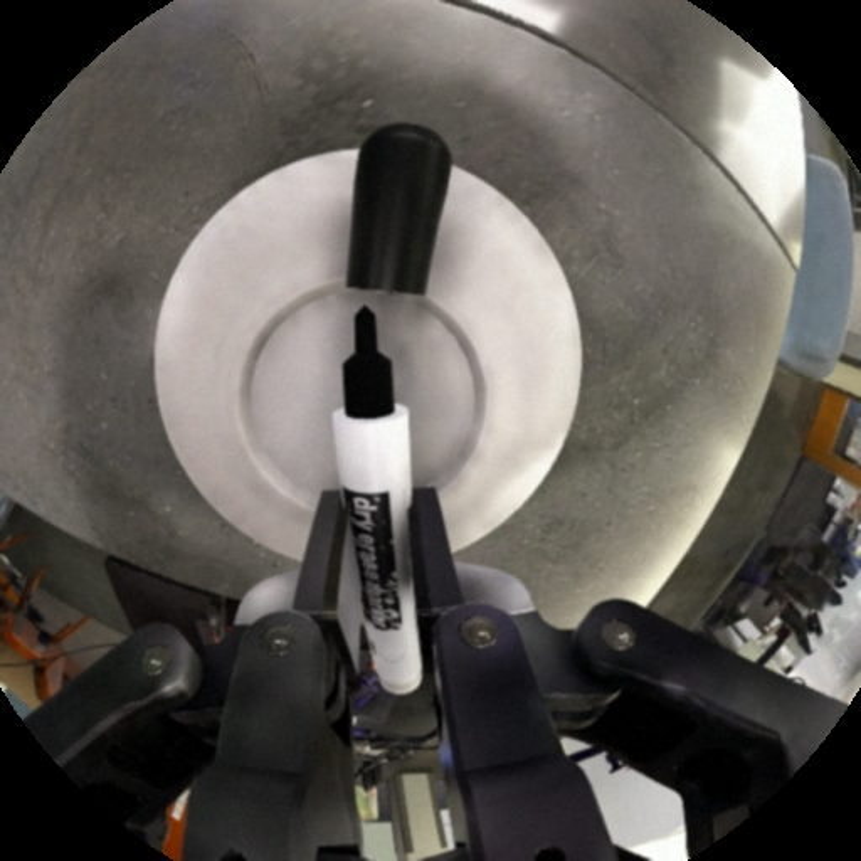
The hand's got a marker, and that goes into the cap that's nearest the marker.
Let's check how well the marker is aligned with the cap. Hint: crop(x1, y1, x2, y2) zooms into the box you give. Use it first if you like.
crop(250, 240, 470, 460)
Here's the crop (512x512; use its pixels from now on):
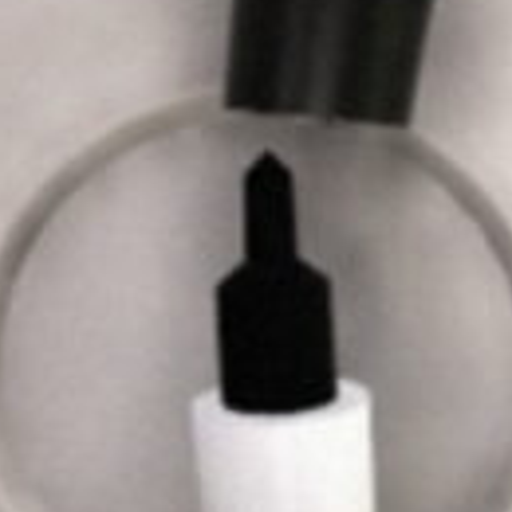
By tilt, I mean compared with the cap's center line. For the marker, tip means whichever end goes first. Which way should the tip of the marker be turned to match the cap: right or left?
Right
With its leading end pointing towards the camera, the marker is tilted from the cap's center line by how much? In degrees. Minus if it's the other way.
-4
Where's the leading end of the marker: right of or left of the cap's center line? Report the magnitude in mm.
4 mm left
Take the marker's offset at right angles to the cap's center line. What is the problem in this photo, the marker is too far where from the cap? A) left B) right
A
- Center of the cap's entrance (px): [316, 117]
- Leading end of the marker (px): [267, 149]
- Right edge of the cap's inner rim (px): [377, 124]
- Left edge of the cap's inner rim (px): [254, 112]
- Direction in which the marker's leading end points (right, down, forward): [-0.02, -0.94, -0.33]
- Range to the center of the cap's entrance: 7.1 cm
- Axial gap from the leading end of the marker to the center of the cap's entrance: 3 mm
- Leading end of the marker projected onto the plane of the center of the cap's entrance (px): [271, 113]
